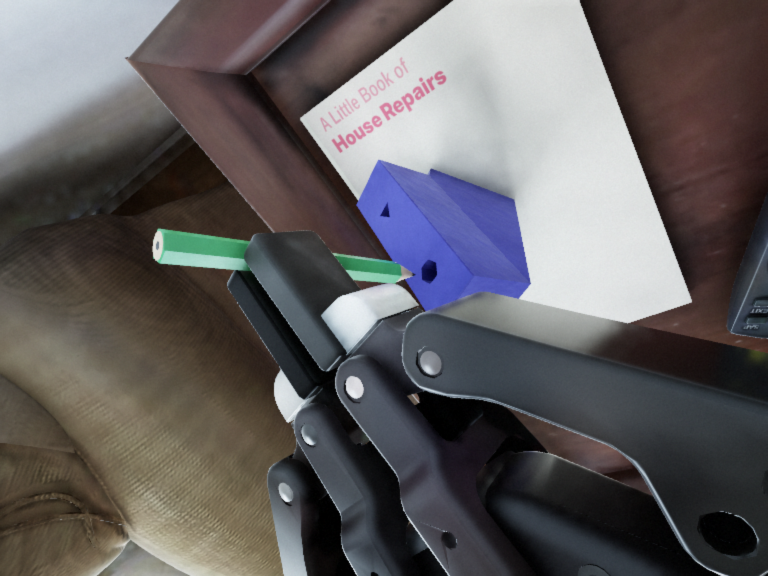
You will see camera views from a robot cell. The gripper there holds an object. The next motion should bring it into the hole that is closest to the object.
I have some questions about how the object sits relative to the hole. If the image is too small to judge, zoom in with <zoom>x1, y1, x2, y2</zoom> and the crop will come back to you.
<zoom>330, 220, 450, 340</zoom>
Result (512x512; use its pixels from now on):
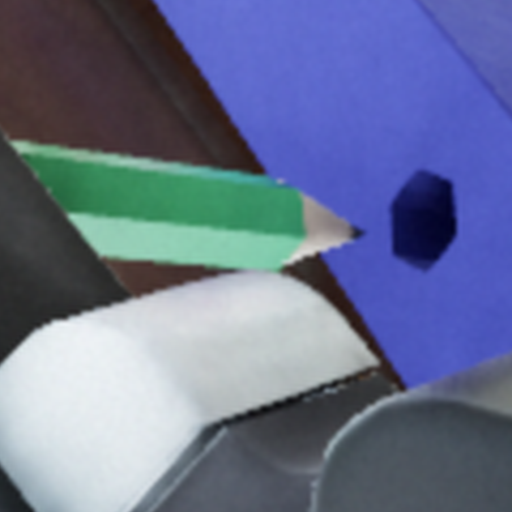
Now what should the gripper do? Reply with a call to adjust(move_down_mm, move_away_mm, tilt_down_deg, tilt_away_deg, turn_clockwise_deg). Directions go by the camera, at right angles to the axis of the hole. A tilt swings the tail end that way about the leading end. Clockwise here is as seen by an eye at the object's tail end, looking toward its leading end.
adjust(-1.8, -5.7, 0, 10, 0)
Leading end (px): (363, 233)
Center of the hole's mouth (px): (422, 219)
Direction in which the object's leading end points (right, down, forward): [0.70, 0.05, 0.71]
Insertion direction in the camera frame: [0.81, 0.08, 0.58]
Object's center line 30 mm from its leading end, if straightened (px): (57, 194)
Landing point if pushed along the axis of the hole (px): (375, 235)
